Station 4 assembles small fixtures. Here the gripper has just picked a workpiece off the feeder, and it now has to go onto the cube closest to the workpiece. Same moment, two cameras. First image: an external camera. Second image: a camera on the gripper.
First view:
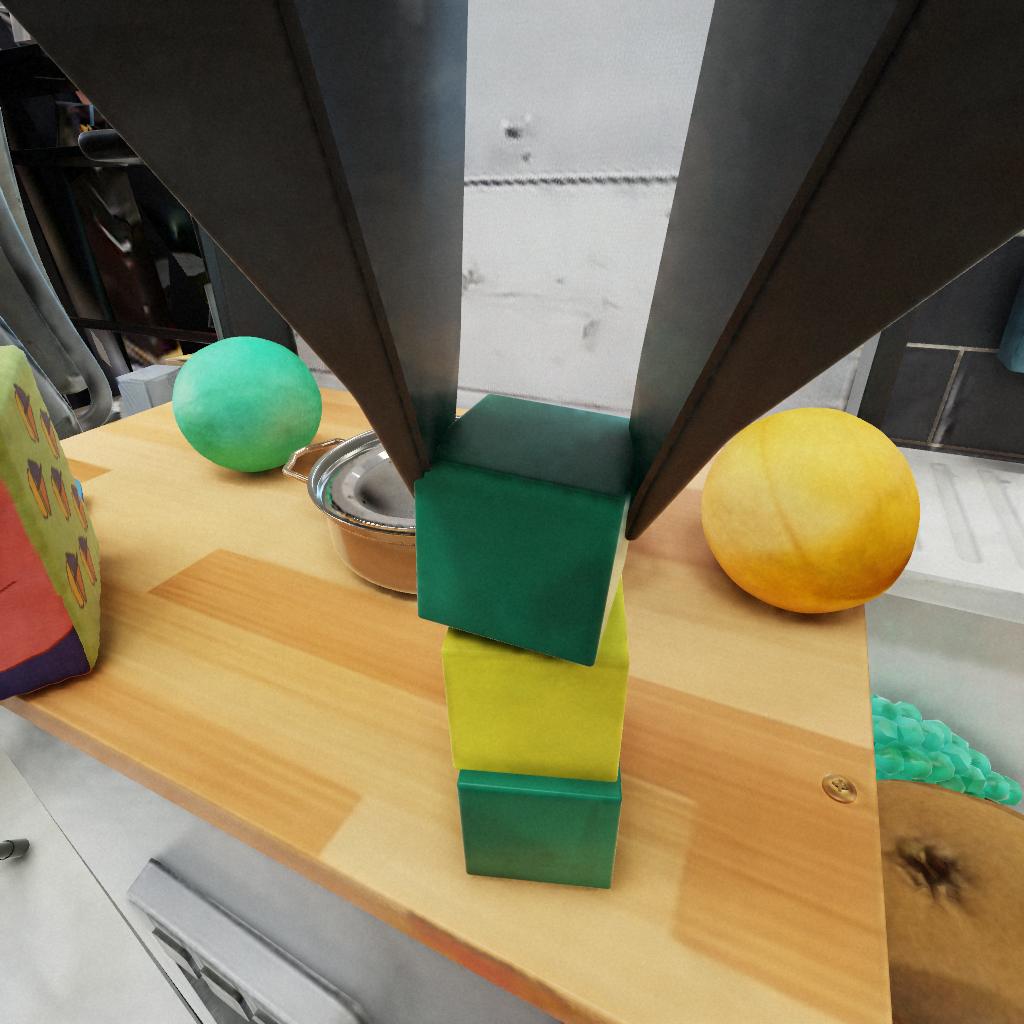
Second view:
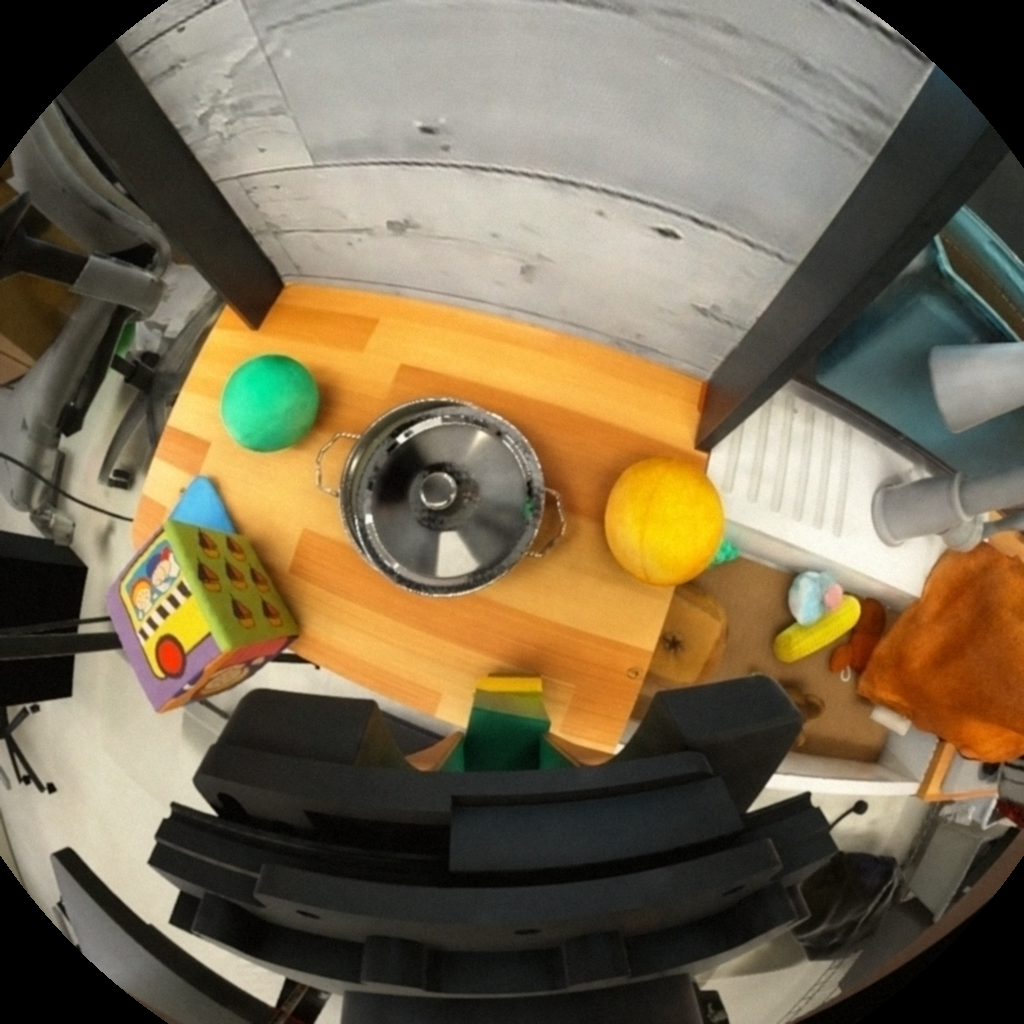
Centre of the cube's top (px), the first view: [539, 596]
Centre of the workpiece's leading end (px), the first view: [528, 589]
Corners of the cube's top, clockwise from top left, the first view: [471, 546], [620, 553], [631, 663], [438, 651]
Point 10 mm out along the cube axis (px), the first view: [539, 549]
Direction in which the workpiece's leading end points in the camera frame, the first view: [-0.06, 0.86, 0.51]
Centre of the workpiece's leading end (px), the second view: [502, 725]
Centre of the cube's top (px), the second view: [507, 723]
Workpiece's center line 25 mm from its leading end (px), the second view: [503, 746]
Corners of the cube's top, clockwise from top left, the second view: [471, 690], [542, 691], [541, 754], [472, 753]
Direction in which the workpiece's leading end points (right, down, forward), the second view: [-0.04, 0.17, 0.99]
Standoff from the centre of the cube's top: 1.7 mm
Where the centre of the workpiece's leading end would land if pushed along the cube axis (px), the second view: [502, 724]
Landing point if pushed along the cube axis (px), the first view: [528, 597]
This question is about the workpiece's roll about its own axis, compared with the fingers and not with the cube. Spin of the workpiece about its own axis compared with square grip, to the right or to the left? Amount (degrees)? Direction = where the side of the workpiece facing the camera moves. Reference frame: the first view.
Left, 13°
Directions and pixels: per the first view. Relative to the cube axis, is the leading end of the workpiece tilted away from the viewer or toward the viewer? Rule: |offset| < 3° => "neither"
neither
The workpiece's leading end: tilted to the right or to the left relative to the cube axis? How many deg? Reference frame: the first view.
Left, 5°
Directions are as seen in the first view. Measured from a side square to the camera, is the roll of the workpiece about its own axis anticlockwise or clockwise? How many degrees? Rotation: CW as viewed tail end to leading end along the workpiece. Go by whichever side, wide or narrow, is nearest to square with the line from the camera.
Clockwise, 14°
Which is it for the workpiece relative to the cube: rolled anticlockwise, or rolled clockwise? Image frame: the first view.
Clockwise
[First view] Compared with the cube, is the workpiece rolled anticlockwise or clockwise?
Clockwise
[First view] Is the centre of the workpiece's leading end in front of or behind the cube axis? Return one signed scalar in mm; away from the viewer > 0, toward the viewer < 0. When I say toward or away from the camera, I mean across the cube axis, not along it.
-0.1
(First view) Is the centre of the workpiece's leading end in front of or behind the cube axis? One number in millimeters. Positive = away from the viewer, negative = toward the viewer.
-0.1
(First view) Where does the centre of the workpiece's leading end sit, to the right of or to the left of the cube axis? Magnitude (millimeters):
Left, 1.9 mm
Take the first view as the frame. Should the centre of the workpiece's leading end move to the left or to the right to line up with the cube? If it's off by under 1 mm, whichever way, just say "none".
Right
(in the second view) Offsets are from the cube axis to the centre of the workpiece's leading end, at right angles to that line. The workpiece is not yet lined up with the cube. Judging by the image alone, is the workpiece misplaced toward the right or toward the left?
Toward the left
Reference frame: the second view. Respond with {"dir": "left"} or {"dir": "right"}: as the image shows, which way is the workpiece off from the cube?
{"dir": "left"}
